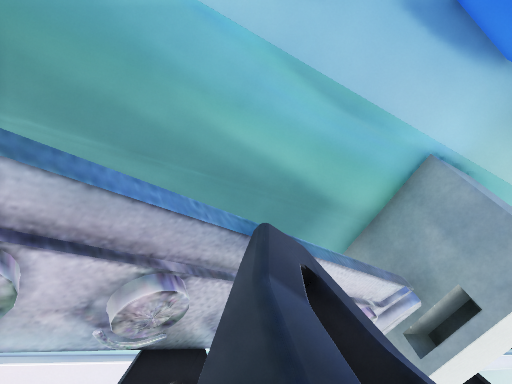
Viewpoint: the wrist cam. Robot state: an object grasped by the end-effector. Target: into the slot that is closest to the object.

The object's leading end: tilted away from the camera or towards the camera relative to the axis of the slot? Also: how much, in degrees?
away, 14°
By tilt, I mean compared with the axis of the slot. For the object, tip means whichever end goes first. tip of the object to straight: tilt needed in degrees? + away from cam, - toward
-14°
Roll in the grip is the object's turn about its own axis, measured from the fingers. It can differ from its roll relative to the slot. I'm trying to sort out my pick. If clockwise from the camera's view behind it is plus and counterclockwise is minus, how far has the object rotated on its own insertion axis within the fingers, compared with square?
-3°
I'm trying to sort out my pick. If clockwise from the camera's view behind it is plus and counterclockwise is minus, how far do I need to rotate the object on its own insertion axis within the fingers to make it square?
3°
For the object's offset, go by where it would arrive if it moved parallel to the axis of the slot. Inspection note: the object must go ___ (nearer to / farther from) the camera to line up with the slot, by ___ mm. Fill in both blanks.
Nearer to, 11 mm
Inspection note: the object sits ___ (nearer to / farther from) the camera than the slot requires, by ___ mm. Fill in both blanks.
Farther from, 11 mm
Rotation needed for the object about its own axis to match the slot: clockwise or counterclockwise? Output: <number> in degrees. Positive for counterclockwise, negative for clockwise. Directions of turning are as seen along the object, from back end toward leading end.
-1
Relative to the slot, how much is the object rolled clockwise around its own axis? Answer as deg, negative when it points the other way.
-1
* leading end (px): (382, 316)
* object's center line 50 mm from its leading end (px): (329, 309)
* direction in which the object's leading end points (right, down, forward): [0.65, 0.30, 0.70]
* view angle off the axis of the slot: 28°
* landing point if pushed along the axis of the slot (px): (418, 319)
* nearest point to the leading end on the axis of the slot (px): (403, 319)
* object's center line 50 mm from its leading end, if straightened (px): (304, 308)
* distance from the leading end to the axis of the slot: 11 mm
